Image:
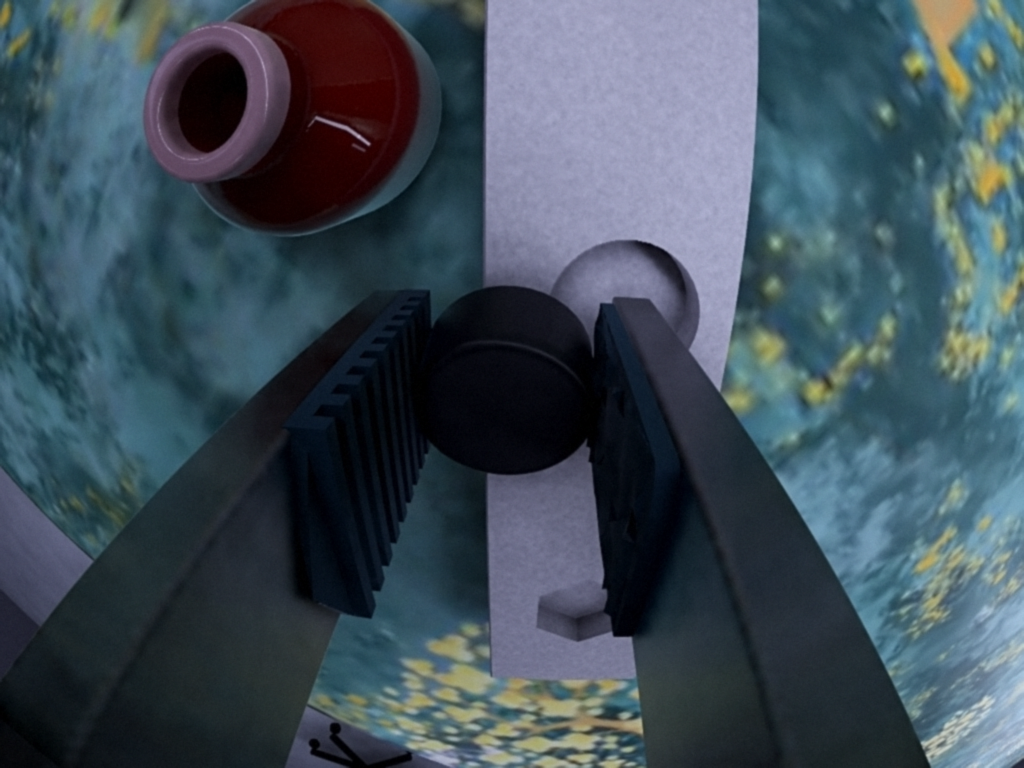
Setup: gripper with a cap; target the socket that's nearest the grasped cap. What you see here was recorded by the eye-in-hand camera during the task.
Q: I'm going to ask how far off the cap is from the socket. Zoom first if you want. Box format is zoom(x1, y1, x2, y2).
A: zoom(240, 40, 780, 580)
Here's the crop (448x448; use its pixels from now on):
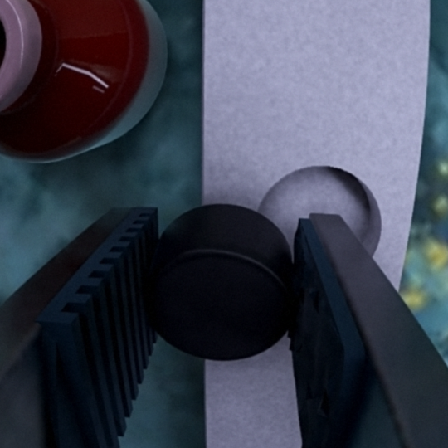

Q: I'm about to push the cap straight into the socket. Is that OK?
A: No. Swing the cap's rear end 3° to the right and 12° nearer to the camera, pivoting on its leading end. Move the cap 19.6 mm to the right and 1.0 mm nearer to the camera. Then slide it straight in.

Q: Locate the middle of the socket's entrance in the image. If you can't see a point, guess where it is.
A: (319, 230)

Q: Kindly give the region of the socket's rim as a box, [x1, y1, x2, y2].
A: [253, 165, 381, 289]

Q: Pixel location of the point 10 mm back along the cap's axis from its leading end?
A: (219, 298)

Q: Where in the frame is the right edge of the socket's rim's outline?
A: (381, 221)

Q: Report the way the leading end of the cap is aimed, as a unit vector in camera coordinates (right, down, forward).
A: [0.06, -0.62, 0.78]

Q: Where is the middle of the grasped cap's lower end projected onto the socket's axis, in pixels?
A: (325, 242)

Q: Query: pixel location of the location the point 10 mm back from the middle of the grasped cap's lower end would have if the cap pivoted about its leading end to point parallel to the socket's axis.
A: (220, 287)

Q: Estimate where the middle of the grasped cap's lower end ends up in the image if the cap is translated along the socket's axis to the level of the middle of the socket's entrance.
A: (225, 250)
